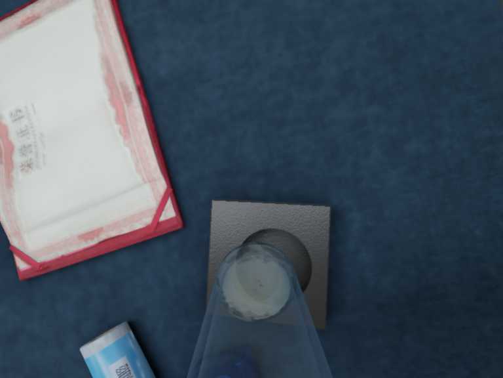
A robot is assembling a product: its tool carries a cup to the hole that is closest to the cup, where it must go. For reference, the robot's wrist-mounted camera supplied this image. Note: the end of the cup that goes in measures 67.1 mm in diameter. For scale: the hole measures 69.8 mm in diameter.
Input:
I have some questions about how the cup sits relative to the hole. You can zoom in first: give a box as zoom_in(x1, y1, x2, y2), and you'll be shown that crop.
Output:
zoom_in(150, 140, 370, 360)
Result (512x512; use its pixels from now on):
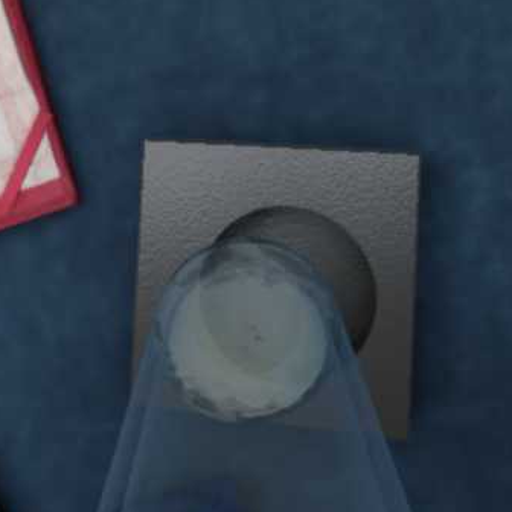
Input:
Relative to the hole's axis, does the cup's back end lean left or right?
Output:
Right
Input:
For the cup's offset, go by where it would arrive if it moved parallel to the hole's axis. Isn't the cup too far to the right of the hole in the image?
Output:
No
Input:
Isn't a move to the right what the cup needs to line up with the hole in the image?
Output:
Yes
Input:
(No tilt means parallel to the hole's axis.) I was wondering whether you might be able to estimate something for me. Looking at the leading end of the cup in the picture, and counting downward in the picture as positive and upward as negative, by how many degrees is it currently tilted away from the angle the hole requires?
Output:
-8°
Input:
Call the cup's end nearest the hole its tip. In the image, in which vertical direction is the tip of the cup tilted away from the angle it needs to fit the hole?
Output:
Up
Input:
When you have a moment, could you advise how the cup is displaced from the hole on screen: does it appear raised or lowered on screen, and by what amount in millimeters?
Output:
Lowered, 6.9 mm
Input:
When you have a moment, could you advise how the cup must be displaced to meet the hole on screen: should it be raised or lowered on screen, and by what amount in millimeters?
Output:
Raised, 6.9 mm
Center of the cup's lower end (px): (246, 323)
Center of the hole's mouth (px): (285, 295)
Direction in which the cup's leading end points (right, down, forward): [0.00, -0.12, 0.99]
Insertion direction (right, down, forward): [0.20, 0.02, 0.98]
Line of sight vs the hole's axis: 15°
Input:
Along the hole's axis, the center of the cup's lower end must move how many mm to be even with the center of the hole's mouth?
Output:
Unclear when looking along the axis: probably 0 to 25 mm. A look from the side would help.
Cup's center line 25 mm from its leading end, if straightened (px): (233, 342)
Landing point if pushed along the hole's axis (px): (255, 311)
